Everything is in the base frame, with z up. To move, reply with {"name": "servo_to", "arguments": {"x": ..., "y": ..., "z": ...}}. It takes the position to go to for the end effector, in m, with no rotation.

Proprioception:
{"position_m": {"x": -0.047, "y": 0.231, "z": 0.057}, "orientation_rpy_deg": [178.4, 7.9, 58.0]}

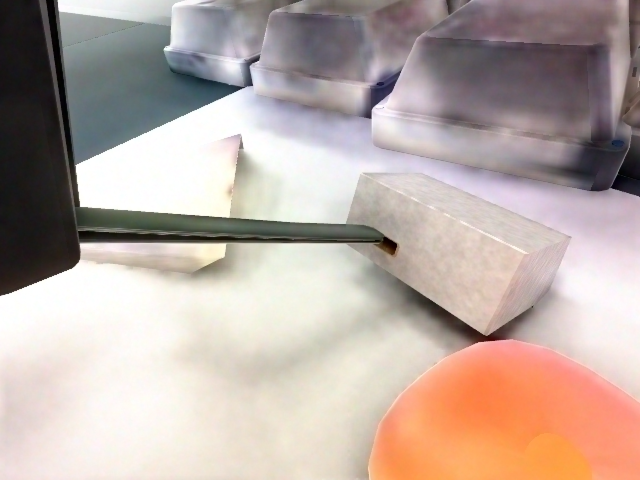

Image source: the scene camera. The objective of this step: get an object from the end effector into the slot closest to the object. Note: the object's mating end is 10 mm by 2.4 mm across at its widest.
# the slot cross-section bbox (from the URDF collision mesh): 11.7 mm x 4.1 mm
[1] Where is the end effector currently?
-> {"x": -0.047, "y": 0.231, "z": 0.057}
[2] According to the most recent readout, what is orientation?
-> [178.4, 7.9, 58.0]
